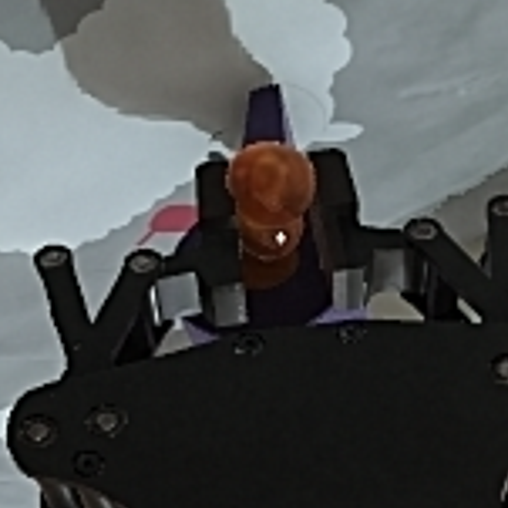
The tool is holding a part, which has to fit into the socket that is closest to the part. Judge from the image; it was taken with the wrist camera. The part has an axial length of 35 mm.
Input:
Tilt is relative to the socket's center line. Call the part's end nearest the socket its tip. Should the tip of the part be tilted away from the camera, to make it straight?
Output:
No

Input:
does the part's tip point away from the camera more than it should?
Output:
yes

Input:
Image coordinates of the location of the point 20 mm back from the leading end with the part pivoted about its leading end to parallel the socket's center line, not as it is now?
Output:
(249, 198)

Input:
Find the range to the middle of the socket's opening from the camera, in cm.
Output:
19.4 cm

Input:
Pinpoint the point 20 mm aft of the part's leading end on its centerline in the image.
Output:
(269, 203)

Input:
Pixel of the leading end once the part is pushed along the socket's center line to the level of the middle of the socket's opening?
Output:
(267, 255)

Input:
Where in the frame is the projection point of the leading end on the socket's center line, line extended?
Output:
(260, 261)

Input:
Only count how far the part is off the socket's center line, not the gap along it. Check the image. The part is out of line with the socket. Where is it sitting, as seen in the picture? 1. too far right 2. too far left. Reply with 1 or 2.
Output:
1

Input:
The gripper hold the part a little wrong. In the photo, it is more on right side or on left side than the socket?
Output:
Right side

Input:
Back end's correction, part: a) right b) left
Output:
b

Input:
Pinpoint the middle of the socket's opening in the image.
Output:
(260, 261)

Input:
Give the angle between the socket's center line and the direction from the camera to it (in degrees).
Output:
40
